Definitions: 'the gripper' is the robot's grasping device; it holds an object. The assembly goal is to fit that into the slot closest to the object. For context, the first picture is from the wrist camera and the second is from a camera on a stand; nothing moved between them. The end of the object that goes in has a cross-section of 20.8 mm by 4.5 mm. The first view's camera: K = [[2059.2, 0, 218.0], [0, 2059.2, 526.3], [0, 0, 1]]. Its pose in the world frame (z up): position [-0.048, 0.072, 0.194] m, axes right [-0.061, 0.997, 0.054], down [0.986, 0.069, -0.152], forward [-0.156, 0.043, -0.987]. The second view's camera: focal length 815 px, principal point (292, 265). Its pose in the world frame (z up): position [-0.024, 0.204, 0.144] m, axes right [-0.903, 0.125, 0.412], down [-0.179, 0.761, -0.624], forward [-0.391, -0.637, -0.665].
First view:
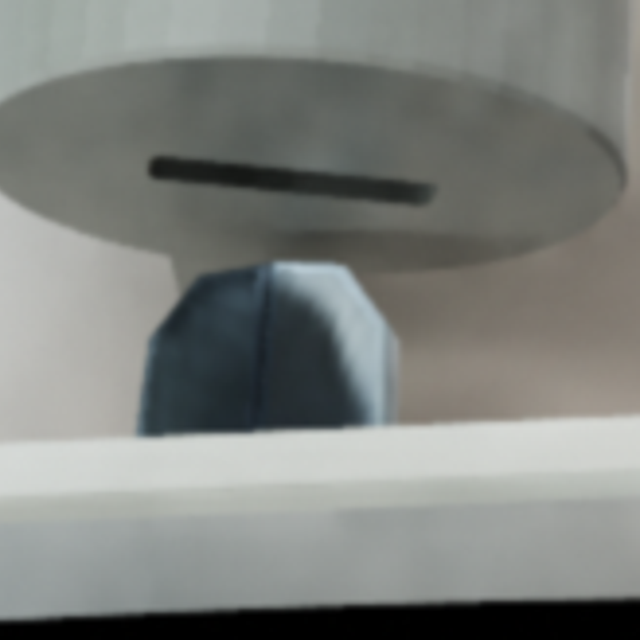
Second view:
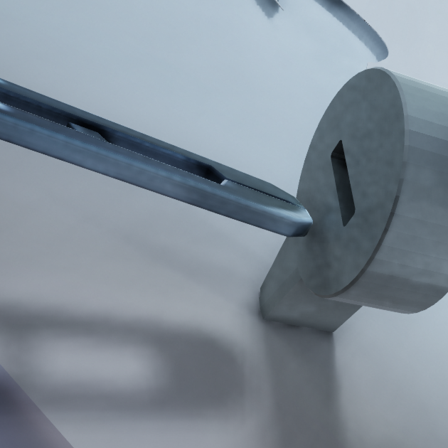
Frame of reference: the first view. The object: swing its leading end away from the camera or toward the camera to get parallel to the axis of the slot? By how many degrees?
toward, 8°
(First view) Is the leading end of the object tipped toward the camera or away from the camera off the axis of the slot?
away
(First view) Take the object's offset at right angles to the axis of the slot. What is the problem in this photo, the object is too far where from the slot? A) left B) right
A
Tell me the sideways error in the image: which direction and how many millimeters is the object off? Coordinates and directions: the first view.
Left, 0.7 mm
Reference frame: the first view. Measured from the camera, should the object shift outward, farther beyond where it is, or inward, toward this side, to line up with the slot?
Inward
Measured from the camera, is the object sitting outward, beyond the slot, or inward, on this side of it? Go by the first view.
Outward
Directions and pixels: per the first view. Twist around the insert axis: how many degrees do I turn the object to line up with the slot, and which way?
25°, clockwise
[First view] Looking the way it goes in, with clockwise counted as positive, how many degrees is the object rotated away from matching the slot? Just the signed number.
-25
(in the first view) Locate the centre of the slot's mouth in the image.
(292, 181)
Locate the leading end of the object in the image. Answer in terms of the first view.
(276, 270)
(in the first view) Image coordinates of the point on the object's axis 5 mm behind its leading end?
(272, 327)
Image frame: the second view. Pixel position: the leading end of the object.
(303, 218)
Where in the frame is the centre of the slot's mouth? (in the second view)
(342, 182)
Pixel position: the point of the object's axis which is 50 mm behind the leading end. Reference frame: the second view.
(84, 138)
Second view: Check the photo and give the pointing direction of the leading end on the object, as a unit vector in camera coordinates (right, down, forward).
[0.84, 0.28, 0.47]
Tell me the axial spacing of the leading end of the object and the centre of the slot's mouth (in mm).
3.4 mm
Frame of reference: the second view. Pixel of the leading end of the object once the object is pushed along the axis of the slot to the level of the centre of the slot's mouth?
(317, 221)
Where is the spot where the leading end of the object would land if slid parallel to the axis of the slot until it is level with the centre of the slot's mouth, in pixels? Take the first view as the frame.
(279, 230)
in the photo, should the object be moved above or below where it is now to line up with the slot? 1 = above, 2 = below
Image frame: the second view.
1
